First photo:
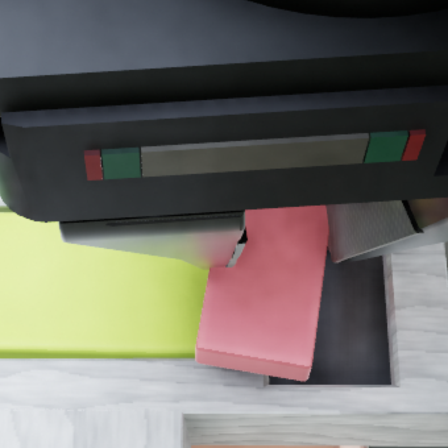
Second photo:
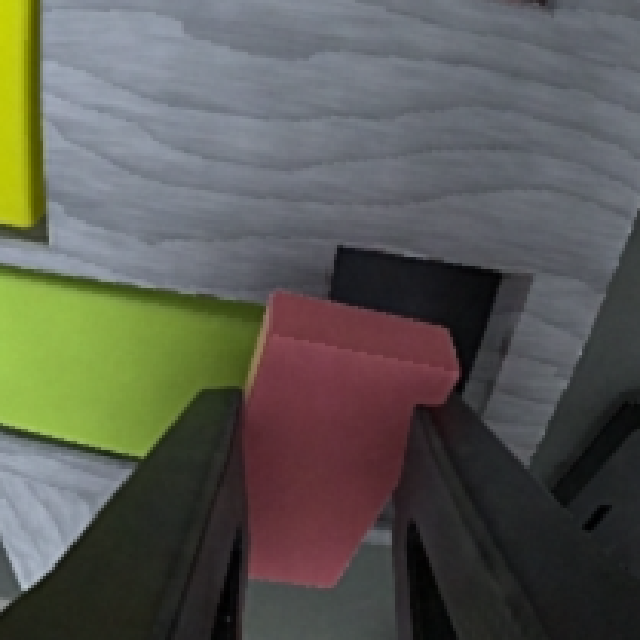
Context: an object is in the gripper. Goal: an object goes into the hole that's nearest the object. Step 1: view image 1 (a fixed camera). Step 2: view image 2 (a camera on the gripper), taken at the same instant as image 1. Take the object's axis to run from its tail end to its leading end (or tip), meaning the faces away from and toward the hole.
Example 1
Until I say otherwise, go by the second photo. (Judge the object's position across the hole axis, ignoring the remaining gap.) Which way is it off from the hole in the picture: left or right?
Left
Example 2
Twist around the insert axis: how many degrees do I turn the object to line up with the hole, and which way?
8°, counterclockwise
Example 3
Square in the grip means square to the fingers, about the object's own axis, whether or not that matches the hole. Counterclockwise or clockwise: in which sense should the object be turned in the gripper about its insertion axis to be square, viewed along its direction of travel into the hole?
Counterclockwise
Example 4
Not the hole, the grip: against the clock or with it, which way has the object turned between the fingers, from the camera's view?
with
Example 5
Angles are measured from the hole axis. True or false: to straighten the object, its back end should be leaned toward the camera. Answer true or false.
true
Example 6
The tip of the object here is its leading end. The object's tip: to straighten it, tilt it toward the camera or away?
Away, by 3°.
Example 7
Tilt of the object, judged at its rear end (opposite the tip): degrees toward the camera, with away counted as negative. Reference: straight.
-3°
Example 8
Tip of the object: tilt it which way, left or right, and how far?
5° to the right
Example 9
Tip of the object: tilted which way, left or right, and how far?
5° to the left
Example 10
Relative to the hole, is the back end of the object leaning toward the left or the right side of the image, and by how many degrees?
Toward the right side, 5 degrees
